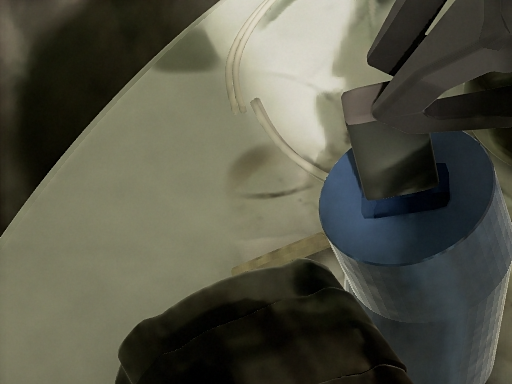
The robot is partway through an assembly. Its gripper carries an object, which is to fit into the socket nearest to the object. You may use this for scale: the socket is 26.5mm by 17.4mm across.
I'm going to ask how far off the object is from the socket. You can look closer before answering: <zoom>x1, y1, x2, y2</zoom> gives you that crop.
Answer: <zoom>300, 110, 470, 280</zoom>
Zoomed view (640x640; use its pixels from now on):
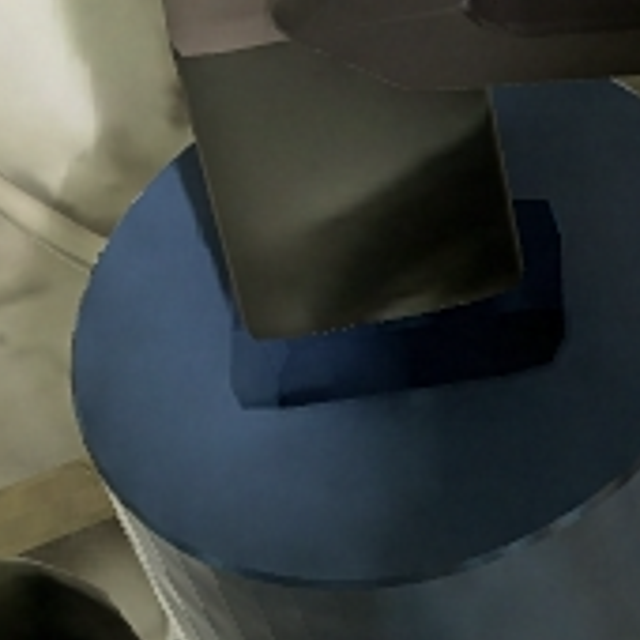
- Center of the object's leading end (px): (377, 264)
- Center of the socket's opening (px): (395, 303)
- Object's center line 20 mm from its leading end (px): (340, 100)
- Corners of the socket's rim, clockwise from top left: (233, 243), (559, 191), (565, 366), (229, 417)
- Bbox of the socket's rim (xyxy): [229, 191, 565, 417]
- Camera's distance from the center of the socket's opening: 41.7 cm
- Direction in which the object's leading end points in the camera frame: [0.22, 0.61, 0.76]
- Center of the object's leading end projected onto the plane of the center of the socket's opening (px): (392, 302)
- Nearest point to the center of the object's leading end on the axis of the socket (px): (380, 265)
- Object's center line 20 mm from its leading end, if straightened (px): (312, 101)

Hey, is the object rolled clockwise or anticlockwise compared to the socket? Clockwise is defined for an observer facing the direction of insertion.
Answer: Anticlockwise

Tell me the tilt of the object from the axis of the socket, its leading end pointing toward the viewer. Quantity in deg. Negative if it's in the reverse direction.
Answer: -2

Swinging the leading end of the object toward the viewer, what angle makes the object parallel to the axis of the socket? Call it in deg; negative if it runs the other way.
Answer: +2

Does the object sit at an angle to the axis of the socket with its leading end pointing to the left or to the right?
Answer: Left

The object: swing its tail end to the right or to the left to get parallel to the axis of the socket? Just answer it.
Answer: Left
